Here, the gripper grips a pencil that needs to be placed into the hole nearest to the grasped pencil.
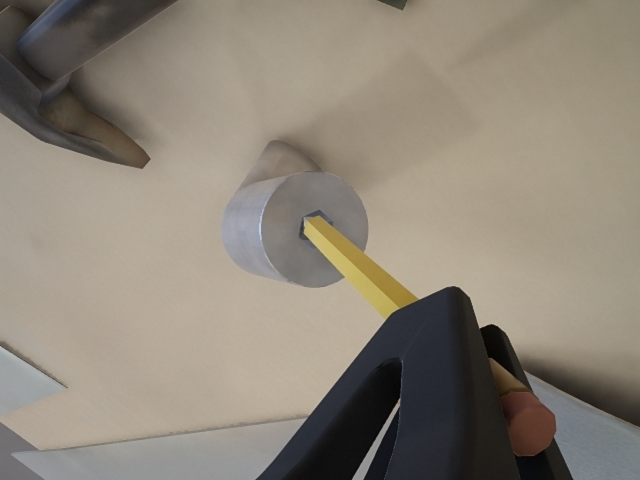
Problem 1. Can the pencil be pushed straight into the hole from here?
Not yet. Tilt the pencil's rear end 12 deg up in the image and 9 deg away from the camera, pivoting on its leading end. Shift the pencil 0.4 cm down in the image and 0.5 cm away from the camera. Then slide it straight in.
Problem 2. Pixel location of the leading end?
x=305, y=217
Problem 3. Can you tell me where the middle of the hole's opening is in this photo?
x=316, y=229
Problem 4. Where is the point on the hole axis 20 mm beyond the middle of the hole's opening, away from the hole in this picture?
x=341, y=229
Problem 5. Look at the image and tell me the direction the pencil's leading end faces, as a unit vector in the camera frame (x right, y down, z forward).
[-0.22, -0.22, 0.95]
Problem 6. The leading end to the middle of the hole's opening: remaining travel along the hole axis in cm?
0.3 cm
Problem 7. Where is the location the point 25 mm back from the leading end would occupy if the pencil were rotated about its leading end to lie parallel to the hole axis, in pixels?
x=336, y=216
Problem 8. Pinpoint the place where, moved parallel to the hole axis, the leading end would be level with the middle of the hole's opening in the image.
x=301, y=218
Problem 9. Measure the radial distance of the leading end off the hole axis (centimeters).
0.6 cm
